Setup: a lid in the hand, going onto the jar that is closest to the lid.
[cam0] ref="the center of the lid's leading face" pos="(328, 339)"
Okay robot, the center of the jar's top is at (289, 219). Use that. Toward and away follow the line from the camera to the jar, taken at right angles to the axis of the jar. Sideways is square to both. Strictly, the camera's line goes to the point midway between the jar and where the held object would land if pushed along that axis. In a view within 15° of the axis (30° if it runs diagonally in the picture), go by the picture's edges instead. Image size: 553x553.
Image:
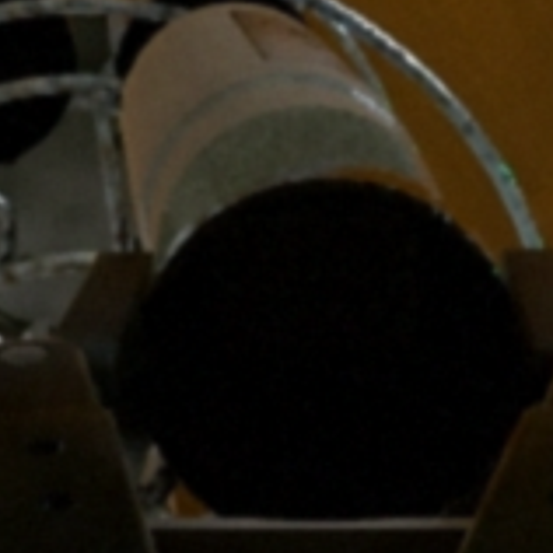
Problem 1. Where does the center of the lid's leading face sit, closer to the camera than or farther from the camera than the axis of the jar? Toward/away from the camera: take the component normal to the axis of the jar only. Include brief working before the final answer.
Leading end at (328, 339), jar at (289, 219)
Gap along the axis ≈ 30.2 mm
Pushed straight on, it lands at (291, 265)
Its miss has a component of 41.8 px farther from the camera
Scale that way ≈ 6.62 px/mm
Offset = 41.8 / 6.62 = 6.3 mm
So: Farther
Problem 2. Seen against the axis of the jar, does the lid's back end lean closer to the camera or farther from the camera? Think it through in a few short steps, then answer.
Leading end at (328, 339)
10 mm back along its center line: (329, 364)
If it were straight, that would be at (343, 369)
The difference has a component of 10.3 px closer to the camera
At about 7.82 px/mm, that's 10.3 / 7.82 = 1.3 mm
Its back end leans asin(1.3 / 10) = 7° that way, so its leading end points farther from the camera
So: Closer
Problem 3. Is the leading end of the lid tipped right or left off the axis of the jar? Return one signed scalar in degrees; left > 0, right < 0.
-7
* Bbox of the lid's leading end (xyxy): [145, 159, 509, 510]
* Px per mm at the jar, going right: 7.0
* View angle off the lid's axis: 17°
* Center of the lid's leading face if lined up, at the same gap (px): (325, 287)
